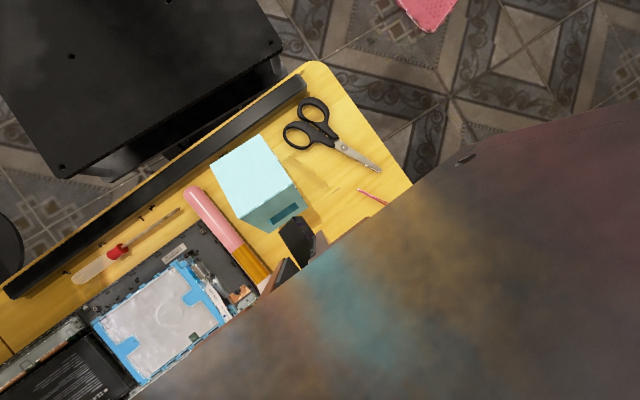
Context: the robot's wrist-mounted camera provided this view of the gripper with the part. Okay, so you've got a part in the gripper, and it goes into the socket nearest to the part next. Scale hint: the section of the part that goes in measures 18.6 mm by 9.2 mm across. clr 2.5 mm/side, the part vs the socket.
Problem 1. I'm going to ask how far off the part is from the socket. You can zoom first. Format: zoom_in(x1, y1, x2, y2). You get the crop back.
zoom_in(240, 170, 350, 280)
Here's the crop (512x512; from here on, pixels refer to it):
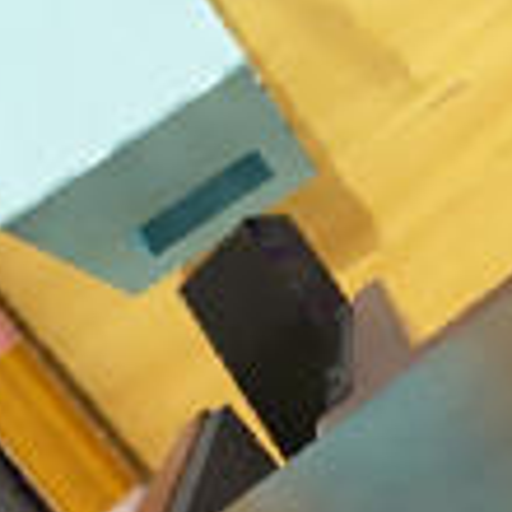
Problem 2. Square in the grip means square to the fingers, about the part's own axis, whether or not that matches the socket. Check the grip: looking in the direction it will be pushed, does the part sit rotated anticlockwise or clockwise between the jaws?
It sits rotated anticlockwise between the jaws.
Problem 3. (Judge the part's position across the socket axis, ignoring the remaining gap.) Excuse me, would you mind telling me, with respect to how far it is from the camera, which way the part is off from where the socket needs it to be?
Too near the camera
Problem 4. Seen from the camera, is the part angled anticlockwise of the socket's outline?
Yes
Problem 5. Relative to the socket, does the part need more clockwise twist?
Yes.
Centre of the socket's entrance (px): (202, 205)
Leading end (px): (229, 249)
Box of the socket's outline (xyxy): [122, 148, 276, 257]
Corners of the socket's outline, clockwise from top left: (122, 237), (254, 148), (276, 175), (154, 257)
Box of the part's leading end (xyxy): [173, 208, 284, 289]
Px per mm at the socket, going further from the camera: 2.4
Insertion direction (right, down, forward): [-0.55, -0.76, 0.34]
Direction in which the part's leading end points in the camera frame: [-0.56, -0.76, 0.34]
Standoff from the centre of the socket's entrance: 10.5 mm
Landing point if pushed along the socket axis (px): (193, 192)
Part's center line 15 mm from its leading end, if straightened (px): (282, 333)
